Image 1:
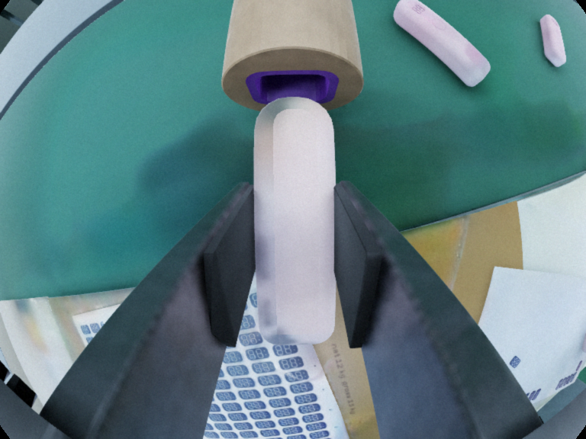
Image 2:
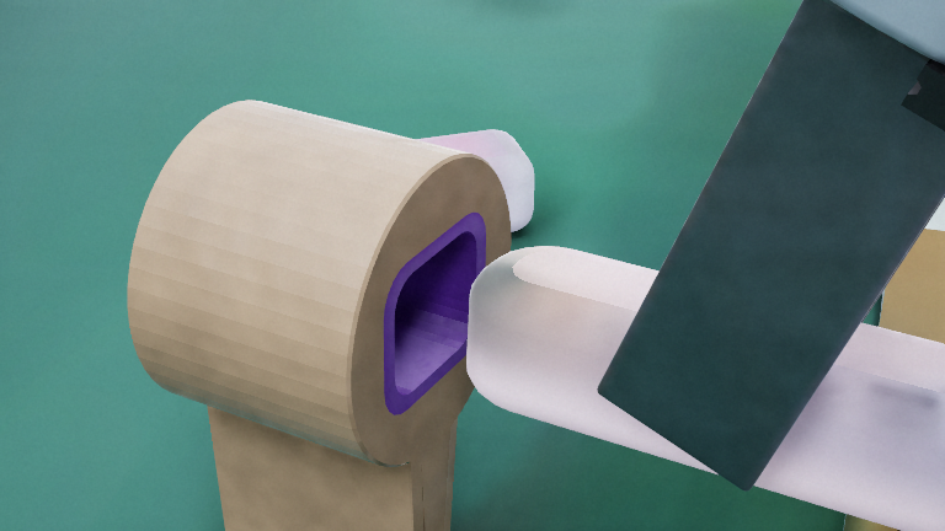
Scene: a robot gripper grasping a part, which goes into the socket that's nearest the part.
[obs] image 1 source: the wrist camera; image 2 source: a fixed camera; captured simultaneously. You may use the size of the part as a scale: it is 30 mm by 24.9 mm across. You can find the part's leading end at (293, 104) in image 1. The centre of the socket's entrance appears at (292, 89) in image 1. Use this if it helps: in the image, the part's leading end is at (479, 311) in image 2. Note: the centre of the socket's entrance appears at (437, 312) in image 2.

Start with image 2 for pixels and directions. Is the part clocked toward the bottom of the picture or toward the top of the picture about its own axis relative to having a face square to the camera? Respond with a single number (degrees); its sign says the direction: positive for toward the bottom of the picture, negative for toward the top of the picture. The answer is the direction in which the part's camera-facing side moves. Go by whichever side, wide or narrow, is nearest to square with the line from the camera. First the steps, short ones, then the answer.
Across its leading end, its midline runs from (477, 358) to (482, 262)
Square to the camera, that would run from (465, 363) to (494, 259)
So it's rolled about 29° toward the bottom of the picture
Answer: 29
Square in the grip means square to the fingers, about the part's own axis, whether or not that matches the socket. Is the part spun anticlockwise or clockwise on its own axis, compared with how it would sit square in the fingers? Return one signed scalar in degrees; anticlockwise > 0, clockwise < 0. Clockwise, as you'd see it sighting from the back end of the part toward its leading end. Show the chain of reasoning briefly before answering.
Across its leading end, its midline runs from (477, 358) to (482, 262)
Square in the fingers, that would run from (478, 357) to (480, 263)
So it's rolled about 4° clockwise
Answer: -4
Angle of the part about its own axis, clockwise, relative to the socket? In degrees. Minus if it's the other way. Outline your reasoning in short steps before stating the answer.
Across its leading end, its midline runs from (477, 358) to (482, 262)
Matched to the socket, that would run from (478, 357) to (480, 264)
So it's rolled about 4° clockwise
Answer: 4
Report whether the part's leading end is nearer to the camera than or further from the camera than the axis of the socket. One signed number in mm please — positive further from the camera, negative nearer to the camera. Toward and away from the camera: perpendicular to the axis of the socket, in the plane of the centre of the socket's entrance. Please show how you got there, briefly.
Image 2: leading end at (479, 311), socket at (437, 312)
Image 1: leading end at (293, 104), socket at (292, 89)
Let g be the gap along the axis, d the offset away from image 2's camera, and s the offset downward in image 2
s ≈ -2.4 mm
In image 2 it looks 7.5 mm out along the axis: 0.9 g + 0.43 d = 7.5
In image 1 it looks 0.1 mm across the axis (right is positive): 0.85 d - 0.53 s = 0.1
Solving: g = 9.0 mm, d = -1.4 mm
Answer: -1.4
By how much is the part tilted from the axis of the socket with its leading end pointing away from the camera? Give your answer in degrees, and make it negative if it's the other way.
0
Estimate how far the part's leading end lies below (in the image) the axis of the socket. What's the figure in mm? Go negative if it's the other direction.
-2.4
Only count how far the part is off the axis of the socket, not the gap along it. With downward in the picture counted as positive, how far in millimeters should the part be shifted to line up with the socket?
+2.4 mm
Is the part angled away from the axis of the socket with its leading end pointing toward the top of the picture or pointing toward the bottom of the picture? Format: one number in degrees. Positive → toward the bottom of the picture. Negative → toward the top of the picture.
1
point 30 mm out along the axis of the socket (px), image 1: (292, 154)
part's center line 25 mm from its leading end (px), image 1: (293, 162)
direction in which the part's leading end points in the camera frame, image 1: [-0.01, -1.00, -0.03]
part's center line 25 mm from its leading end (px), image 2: (602, 345)
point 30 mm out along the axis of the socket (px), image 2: (580, 354)
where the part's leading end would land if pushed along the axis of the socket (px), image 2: (437, 299)
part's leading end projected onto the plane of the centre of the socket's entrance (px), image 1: (293, 86)
